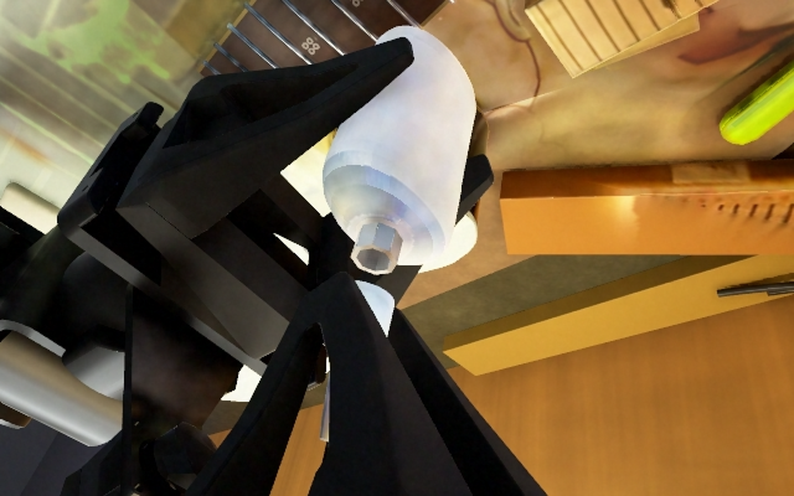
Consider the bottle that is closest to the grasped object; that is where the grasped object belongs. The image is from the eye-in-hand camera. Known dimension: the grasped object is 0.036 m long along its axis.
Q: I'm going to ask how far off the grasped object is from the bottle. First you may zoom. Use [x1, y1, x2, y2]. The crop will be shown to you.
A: [230, 176, 550, 496]
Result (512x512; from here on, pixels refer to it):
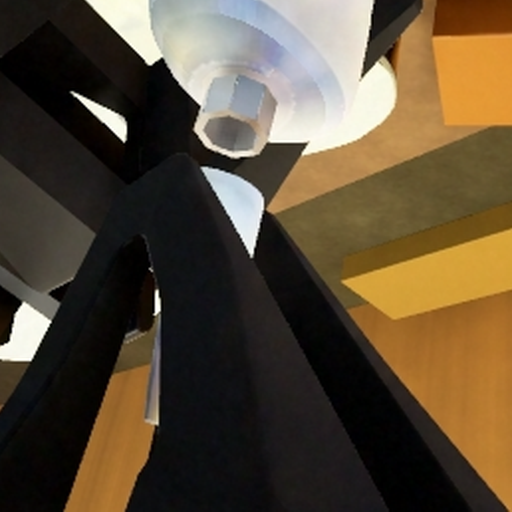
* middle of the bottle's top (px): (230, 134)
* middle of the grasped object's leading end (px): (212, 194)
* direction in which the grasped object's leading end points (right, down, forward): [0.20, -0.82, 0.53]

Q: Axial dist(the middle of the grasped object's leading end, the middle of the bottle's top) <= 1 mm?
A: no
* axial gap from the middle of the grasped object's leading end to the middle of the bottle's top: 12 mm
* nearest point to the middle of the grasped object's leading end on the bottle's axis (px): (213, 192)
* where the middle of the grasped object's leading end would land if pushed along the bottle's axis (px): (229, 136)

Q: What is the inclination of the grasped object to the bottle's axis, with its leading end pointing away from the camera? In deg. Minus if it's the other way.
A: -7

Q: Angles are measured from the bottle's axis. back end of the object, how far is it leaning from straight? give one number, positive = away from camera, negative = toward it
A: +7°
